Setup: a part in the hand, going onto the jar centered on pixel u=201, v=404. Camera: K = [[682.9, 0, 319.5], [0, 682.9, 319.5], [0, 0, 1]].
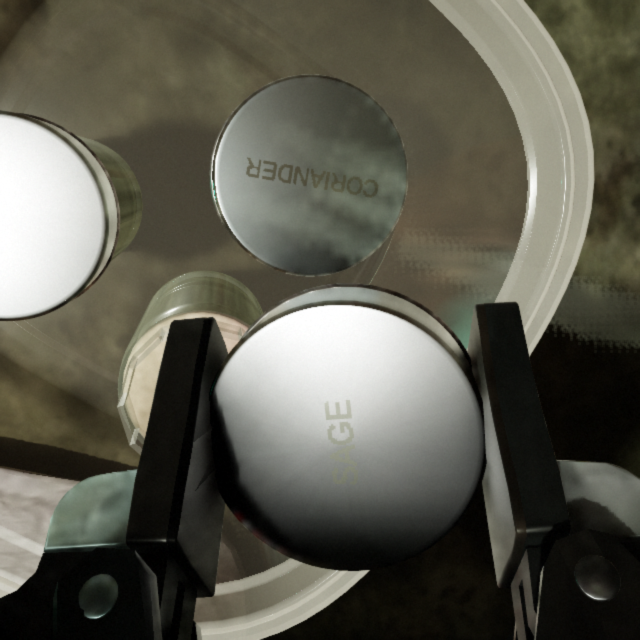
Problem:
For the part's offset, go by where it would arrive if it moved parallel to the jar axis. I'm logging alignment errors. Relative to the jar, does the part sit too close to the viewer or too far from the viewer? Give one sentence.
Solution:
It sits too close to the viewer.

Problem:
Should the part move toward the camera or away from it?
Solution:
away

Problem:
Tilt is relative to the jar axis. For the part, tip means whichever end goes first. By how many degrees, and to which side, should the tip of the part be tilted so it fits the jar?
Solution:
15° to the left

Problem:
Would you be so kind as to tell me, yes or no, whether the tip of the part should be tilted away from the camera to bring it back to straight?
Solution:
No

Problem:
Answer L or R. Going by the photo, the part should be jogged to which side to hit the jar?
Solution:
L
